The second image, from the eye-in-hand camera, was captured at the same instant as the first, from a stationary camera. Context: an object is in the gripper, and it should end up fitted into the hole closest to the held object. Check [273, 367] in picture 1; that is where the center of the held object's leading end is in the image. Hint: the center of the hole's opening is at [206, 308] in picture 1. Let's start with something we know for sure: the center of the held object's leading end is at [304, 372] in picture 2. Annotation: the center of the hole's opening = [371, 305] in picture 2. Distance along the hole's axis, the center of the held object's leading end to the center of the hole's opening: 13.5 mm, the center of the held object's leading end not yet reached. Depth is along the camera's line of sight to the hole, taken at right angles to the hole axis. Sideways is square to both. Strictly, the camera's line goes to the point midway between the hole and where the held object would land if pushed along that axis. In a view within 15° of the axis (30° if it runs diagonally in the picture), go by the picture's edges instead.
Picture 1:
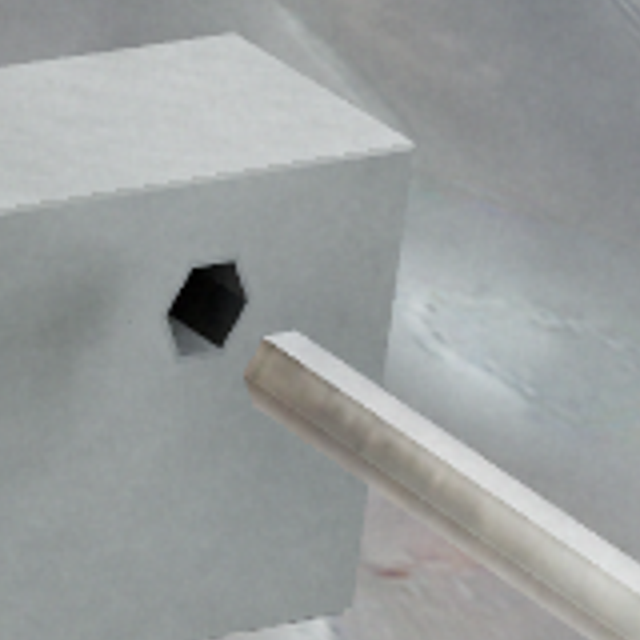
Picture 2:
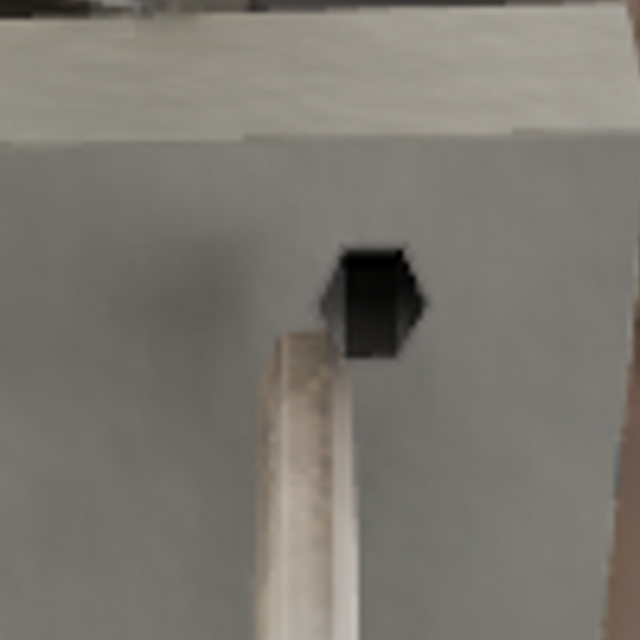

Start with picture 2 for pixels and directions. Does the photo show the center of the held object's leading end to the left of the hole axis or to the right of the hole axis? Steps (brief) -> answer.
Leading end at [304, 372], hole at [371, 305]
Gap along the axis ≈ 13.5 mm
Pushed straight in, it lands at [307, 277]
Its miss has a component of 64.4 px to the left
Scale that way ≈ 15.35 px/mm
Offset = 64.4 / 15.35 = 4.2 mm
Final answer: Left
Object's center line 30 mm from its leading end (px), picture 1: [542, 552]
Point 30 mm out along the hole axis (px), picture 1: [461, 477]
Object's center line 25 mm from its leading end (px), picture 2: [306, 594]
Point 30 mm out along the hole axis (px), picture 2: [374, 535]
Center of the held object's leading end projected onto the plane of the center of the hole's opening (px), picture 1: [161, 293]
